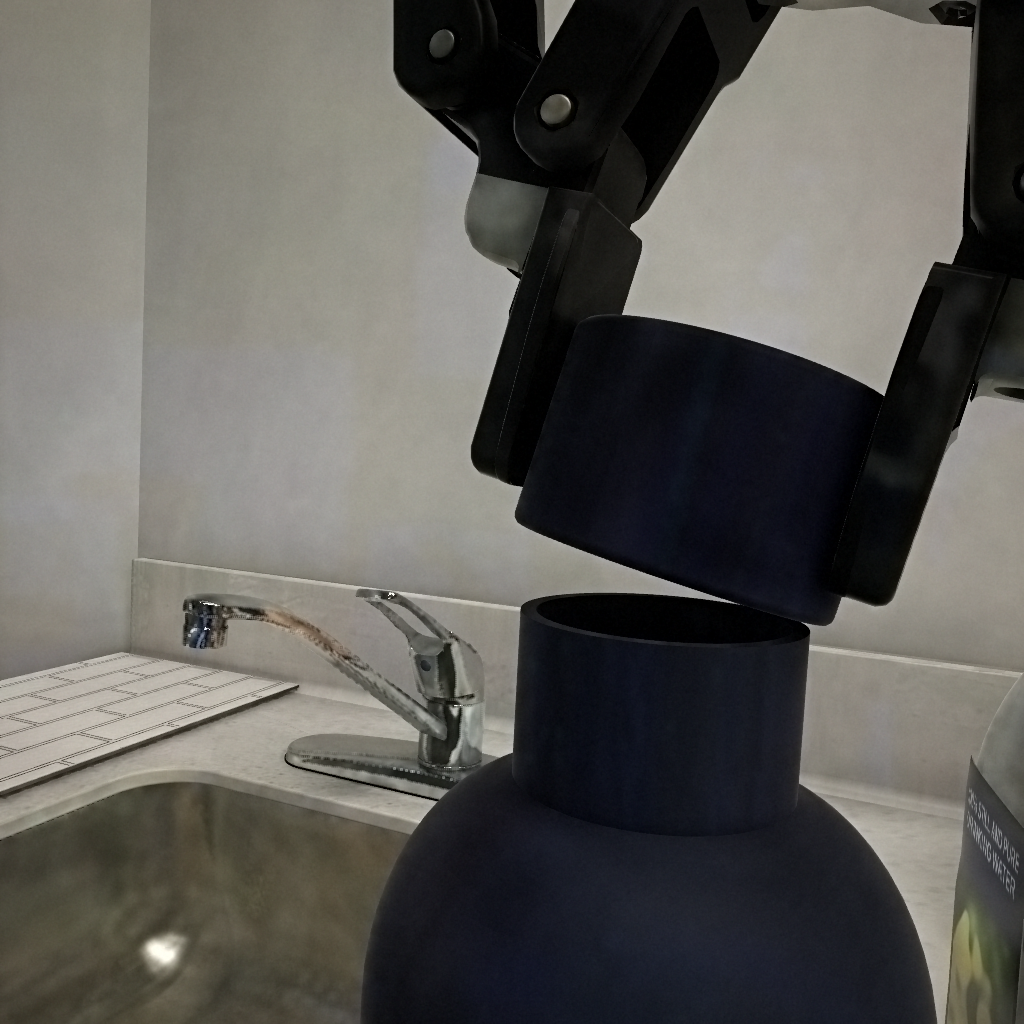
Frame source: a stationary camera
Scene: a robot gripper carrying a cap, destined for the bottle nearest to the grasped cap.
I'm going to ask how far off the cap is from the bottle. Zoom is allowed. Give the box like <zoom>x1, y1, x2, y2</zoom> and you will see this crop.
<zoom>390, 240, 900, 750</zoom>
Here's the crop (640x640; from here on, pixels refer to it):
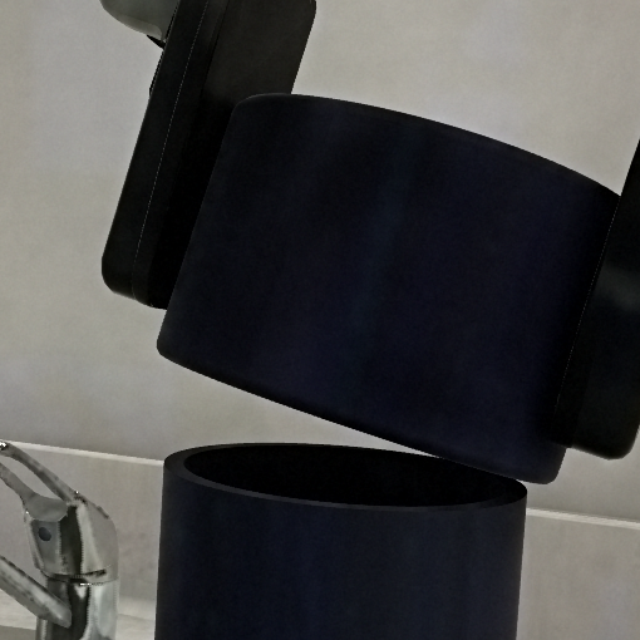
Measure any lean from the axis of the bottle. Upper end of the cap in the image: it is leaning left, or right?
right
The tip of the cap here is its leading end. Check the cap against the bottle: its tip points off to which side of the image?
Left
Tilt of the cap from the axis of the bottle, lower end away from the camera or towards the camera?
towards
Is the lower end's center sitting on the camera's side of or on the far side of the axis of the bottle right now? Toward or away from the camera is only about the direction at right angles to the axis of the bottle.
far side
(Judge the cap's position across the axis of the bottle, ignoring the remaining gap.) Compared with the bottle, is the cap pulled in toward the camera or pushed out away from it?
Pushed out
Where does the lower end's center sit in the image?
(347, 416)
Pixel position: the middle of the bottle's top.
(341, 472)
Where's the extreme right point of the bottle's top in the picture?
(527, 487)
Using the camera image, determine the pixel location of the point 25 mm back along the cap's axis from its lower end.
(424, 186)
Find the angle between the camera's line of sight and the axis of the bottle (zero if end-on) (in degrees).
80 degrees
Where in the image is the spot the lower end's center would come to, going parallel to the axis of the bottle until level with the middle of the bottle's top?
(343, 469)
